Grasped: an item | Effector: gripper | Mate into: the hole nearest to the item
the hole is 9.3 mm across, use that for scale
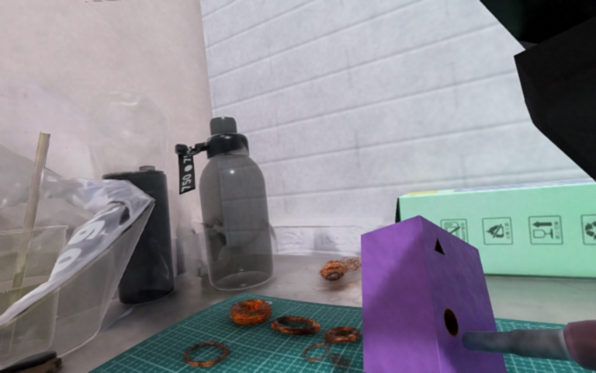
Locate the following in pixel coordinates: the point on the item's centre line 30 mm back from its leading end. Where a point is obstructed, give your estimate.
(570, 344)

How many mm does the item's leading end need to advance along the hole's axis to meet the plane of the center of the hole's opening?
3.5 mm

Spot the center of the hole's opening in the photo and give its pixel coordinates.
(451, 322)

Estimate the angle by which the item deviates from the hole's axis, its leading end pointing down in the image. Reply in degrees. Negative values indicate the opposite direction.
-2.6

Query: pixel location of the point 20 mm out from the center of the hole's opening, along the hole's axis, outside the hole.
(509, 318)

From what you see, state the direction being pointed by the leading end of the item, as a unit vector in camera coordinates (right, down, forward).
[-0.63, 0.32, 0.71]

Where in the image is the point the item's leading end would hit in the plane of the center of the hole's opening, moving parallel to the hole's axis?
(455, 341)

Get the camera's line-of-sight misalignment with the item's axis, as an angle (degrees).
65.1 degrees

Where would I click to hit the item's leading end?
(465, 341)

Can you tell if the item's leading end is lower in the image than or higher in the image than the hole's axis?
Lower

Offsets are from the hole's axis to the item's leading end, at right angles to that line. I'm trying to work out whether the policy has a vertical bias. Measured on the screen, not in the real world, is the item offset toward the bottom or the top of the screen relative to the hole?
Bottom

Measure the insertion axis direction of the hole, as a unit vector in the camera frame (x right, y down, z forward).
[-0.62, 0.37, 0.70]
